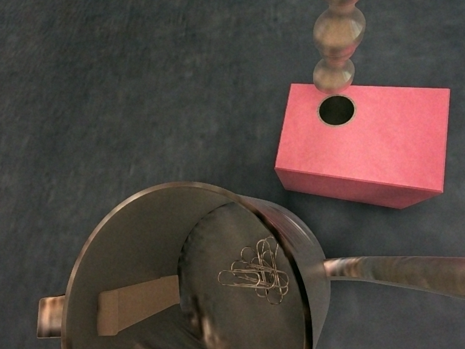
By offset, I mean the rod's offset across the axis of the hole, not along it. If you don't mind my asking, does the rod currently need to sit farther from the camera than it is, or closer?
farther
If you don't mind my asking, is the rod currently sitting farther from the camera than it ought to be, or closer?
closer
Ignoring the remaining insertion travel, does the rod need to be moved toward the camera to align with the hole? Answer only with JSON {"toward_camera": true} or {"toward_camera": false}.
{"toward_camera": false}
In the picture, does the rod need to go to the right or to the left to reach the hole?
It needs to go to the right.
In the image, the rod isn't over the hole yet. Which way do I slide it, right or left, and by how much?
Right, 2.5 mm
